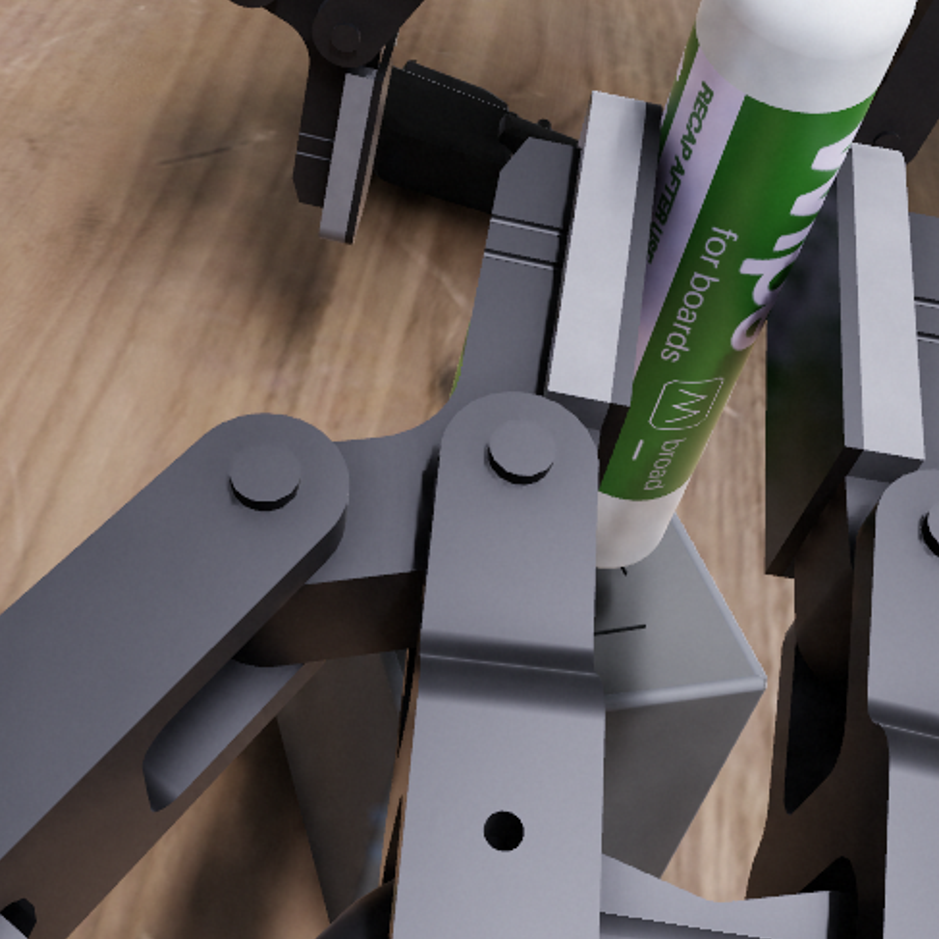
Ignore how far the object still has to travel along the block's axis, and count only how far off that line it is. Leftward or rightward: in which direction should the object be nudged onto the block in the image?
Leftward
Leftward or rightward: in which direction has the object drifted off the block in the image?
Rightward
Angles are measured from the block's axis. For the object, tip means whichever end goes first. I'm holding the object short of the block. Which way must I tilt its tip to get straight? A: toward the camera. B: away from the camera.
A
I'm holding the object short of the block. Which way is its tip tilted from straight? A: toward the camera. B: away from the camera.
B
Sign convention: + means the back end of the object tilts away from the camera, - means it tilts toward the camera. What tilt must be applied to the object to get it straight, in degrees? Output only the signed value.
+18
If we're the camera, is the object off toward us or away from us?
toward us
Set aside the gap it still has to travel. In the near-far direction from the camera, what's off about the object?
It's too near the camera.
